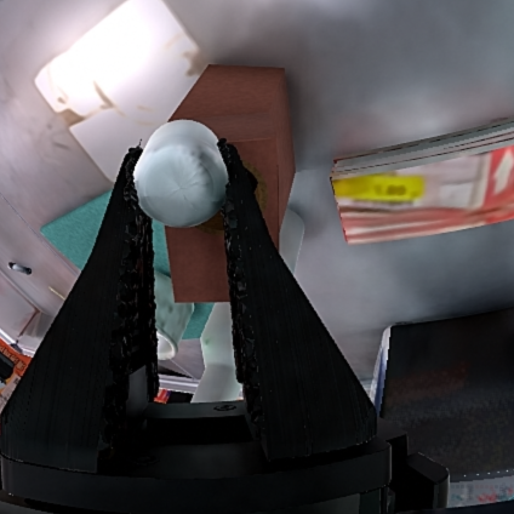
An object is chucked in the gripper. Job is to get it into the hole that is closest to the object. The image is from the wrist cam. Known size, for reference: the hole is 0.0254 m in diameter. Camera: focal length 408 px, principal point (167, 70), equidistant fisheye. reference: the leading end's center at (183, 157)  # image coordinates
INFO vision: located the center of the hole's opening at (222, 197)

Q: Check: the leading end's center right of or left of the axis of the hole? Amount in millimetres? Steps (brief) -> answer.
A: Leading end at (183, 157), hole at (222, 197)
Gap along the axis ≈ 7.3 mm
Pushed straight in, it lands at (186, 149)
Its miss has a component of 44.3 px left
Scale that way ≈ 3.1 px/mm
Offset = 44.3 / 3.1 = 14.3 mm
Answer: Left, 14.3 mm

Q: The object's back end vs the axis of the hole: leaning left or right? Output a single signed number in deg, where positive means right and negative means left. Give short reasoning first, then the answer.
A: Leading end at (183, 157)
20 mm back along its center line: (181, 178)
If it were straight, that would be at (174, 185)
The difference has a component of 5.8 px right
At about 3.93 px/mm, that's 5.8 / 3.93 = 1.5 mm
Its back end leans asin(1.5 / 20) = 4° that way, so its leading end points left
Answer: 4

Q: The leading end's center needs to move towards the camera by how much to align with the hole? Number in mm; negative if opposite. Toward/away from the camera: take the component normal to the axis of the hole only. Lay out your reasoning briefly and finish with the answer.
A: Leading end at (183, 157), hole at (222, 197)
Gap along the axis ≈ 7.3 mm
Pushed straight in, it lands at (186, 149)
Its miss has a component of 40.5 px closer to the camera
Scale that way ≈ 2.83 px/mm
Offset = 40.5 / 2.83 = 14.3 mm
Answer: -14.3

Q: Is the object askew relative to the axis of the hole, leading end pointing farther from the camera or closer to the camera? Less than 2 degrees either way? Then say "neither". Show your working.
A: If it were straight, the object would be seen about 22° from end-on
It's seen about 16° from end-on
Its back end leans 22 - 16 = 6° closer to the camera, so its leading end points farther from the camera
Answer: Farther

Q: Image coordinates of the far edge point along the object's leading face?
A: (177, 193)

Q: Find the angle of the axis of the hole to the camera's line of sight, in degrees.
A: 26 degrees

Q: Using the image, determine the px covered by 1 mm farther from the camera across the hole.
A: 2.7

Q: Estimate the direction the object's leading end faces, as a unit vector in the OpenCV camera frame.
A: [0.07, -0.06, 1.00]
